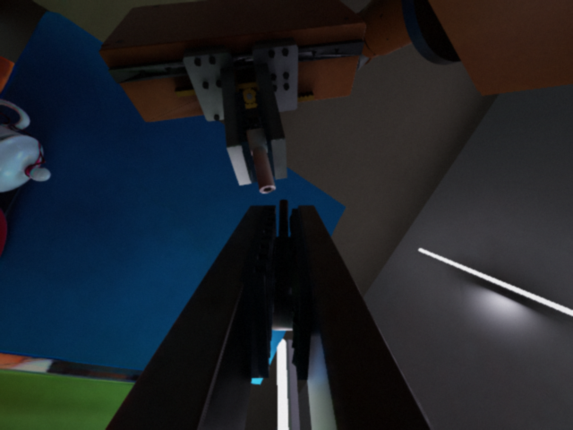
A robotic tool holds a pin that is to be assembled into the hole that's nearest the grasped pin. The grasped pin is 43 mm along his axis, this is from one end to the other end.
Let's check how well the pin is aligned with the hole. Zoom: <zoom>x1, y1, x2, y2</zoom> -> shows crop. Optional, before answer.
<zoom>220, 140, 360, 280</zoom>
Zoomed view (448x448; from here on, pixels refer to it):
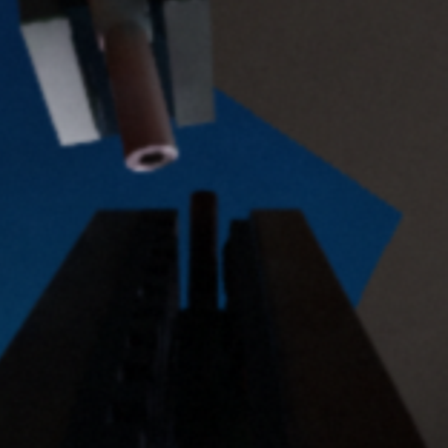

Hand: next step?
Tilt the pin's rear end 10.7 deg right and 2.0 deg away from the camera, pivoting on its leading end. Move the pin 5.3 mm left. Then guide it straight in.

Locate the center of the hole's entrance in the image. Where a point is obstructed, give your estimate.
(151, 157)

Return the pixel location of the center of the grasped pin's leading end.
(203, 193)

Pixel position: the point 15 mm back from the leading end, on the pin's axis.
(202, 316)

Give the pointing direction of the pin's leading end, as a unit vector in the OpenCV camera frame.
[0.00, -0.93, 0.37]

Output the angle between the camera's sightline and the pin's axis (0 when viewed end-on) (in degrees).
64.3

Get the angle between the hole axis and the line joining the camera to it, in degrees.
62.3

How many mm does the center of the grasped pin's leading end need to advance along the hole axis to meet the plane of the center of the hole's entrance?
6.0 mm

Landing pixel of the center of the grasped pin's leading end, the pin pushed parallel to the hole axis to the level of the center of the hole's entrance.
(195, 149)

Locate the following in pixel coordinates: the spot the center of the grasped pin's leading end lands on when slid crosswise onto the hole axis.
(159, 202)
